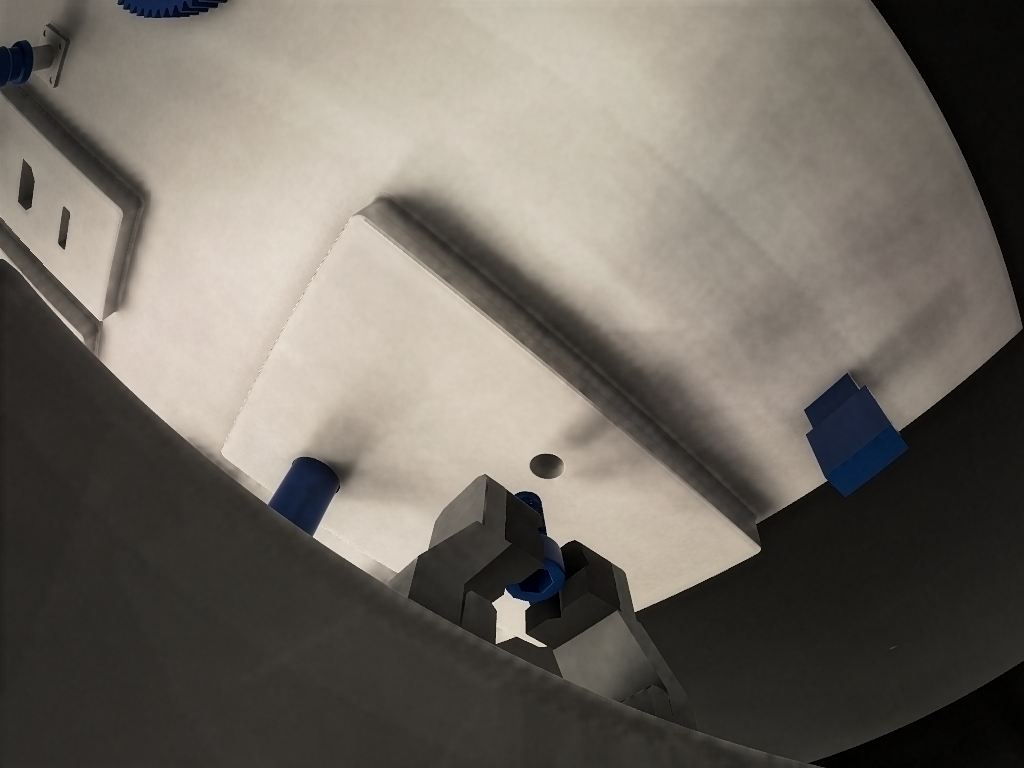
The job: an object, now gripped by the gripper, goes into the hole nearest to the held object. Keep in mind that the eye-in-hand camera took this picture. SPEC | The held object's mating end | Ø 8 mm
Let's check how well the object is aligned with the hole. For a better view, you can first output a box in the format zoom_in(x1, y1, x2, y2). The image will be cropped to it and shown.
zoom_in(460, 410, 580, 530)
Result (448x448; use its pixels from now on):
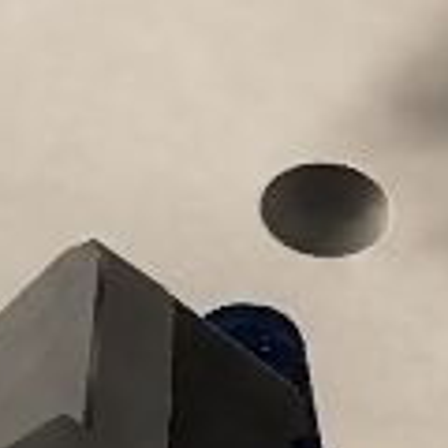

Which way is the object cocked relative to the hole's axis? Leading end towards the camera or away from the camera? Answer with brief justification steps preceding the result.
If it were straight, the object would be seen about 49° from end-on
It's seen about 34° from end-on
Its rear end leans 49 - 34 = 15° towards the camera, so its leading end points away from the camera
Answer: Away

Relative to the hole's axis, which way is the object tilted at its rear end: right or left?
Right

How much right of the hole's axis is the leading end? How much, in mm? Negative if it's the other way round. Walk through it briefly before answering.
Leading end at [243, 348], hole at [325, 212]
Gap along the axis ≈ 11.6 mm
Pushed straight in, it lands at [262, 226]
Its miss has a component of 60.5 px left
Scale that way ≈ 14.24 px/mm
Offset = 60.5 / 14.24 = 4.2 mm
Answer: -4.2

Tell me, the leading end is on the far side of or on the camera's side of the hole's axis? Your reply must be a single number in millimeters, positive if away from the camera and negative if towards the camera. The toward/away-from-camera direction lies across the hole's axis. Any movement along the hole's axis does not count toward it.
2.3
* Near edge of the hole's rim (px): [332, 165]
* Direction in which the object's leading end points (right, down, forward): [-0.04, -0.34, 0.94]
